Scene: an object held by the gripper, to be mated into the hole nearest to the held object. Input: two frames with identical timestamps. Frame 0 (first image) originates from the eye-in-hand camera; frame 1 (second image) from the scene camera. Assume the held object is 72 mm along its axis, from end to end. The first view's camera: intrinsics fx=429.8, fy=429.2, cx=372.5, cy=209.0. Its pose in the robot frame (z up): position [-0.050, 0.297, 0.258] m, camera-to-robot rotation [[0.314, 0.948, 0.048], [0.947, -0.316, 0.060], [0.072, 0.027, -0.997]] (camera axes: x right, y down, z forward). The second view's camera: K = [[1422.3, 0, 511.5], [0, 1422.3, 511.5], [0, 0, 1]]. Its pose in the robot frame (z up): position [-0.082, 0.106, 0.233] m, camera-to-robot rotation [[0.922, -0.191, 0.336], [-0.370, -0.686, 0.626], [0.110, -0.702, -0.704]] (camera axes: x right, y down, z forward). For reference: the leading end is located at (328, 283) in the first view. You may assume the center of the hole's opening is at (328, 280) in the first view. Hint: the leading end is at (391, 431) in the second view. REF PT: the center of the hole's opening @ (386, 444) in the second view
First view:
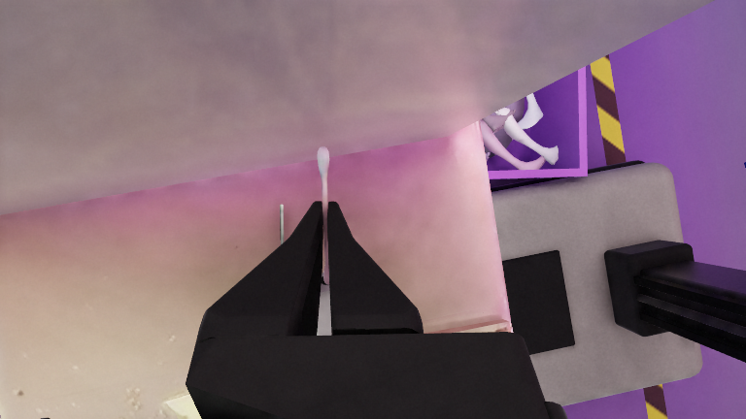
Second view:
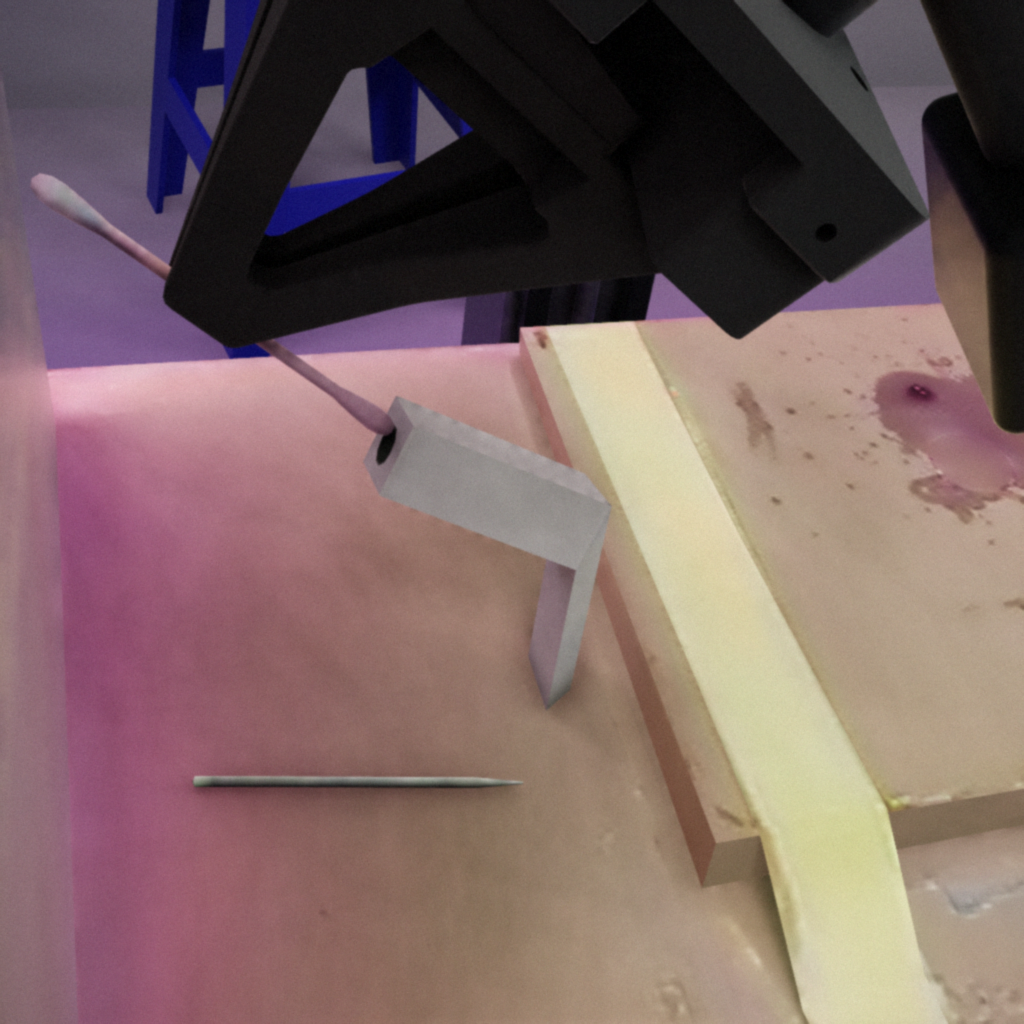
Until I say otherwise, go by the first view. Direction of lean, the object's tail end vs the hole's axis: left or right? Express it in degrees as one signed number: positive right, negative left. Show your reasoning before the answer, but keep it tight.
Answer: Leading end at (328, 283)
50 mm back along its center line: (325, 198)
If it were straight, that would be at (325, 180)
The difference has a component of 1.2 px left
At about 2.64 px/mm, that's 1.2 / 2.64 = 0.5 mm
Its tail end leans asin(0.5 / 50) = 1° that way, so its leading end points right
Answer: -1

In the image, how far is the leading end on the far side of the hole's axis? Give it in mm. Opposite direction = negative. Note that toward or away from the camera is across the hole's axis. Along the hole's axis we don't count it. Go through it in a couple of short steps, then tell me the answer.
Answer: The first view: leading end at (328, 283), hole at (328, 280)
The second view: leading end at (391, 431), hole at (386, 444)
Let g be the gap along the axis, d the offset away from the first view's camera, and s the offset to the right in the first view
s ≈ 0.2 mm
In the first view it looks -1.4 mm out along the axis: 0.8 g + 0.59 d = -1.4
In the second view it looks -2.6 mm across the axis (down is positive): 0.8 d - 0.6 s = -2.6
Solving: g = 0.5 mm, d = -3.1 mm
Answer: -3.1

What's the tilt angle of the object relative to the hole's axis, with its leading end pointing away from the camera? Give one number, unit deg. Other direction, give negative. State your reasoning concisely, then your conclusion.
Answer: If it were straight, the object would be seen about 53° from end-on
It's seen about 38° from end-on
Its tail end leans 53 - 38 = 15° toward the camera, so its leading end points away from the camera
Answer: 15
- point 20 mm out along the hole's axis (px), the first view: (327, 242)
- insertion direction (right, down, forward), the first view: [-0.03, 0.89, 0.46]
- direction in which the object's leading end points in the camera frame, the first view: [-0.04, 0.74, 0.67]
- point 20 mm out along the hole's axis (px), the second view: (282, 403)
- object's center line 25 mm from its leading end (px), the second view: (282, 353)
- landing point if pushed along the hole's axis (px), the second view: (394, 432)
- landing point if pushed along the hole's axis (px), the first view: (328, 284)

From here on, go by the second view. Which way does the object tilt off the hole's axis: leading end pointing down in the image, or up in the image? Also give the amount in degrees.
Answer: 12° down

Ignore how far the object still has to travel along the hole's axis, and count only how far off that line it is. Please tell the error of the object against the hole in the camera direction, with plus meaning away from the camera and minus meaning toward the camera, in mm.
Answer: -1.7 mm
